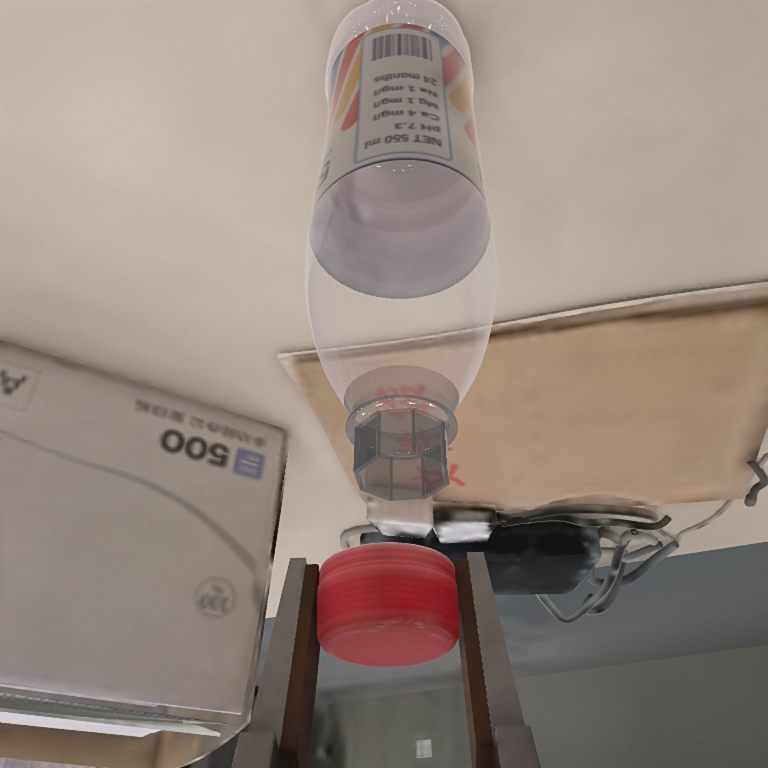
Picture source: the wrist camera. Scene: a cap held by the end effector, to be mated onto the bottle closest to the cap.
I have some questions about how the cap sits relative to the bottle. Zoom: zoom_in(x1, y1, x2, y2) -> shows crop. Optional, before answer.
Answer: zoom_in(200, 360, 580, 740)
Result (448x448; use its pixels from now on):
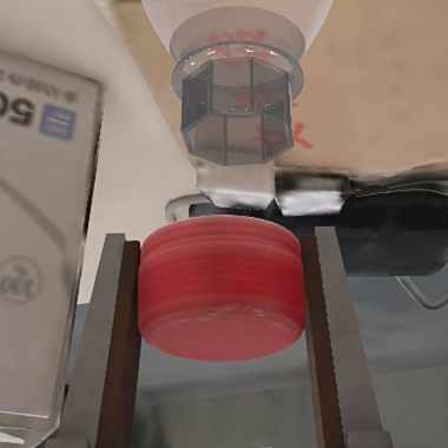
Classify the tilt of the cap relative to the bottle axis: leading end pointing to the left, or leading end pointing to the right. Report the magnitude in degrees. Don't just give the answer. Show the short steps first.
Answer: Leading end at (220, 248)
10 mm back along its center line: (221, 298)
If it were straight, that would be at (220, 298)
The difference has a component of 0.9 px to the right
At about 5.19 px/mm, that's 0.9 / 5.19 = 0.2 mm
Its rear end leans asin(0.2 / 10) = 1° that way, so its leading end points to the left
So: Left, 1 degree
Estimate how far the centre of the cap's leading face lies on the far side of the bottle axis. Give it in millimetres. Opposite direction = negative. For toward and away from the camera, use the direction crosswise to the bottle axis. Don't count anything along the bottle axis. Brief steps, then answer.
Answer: Leading end at (220, 248), bottle at (238, 139)
Gap along the axis ≈ 30.3 mm
Pushed straight on, it lands at (221, 118)
Its miss has a component of 20.7 px nearer to the camera
Scale that way ≈ 2.26 px/mm
Offset = 20.7 / 2.26 = 9.2 mm
So: -9.2
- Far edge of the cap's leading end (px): (221, 278)
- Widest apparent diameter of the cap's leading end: 159 px
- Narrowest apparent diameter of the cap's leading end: 64 px
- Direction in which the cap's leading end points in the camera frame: [-0.01, -0.79, 0.61]
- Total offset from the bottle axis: 9.9 mm
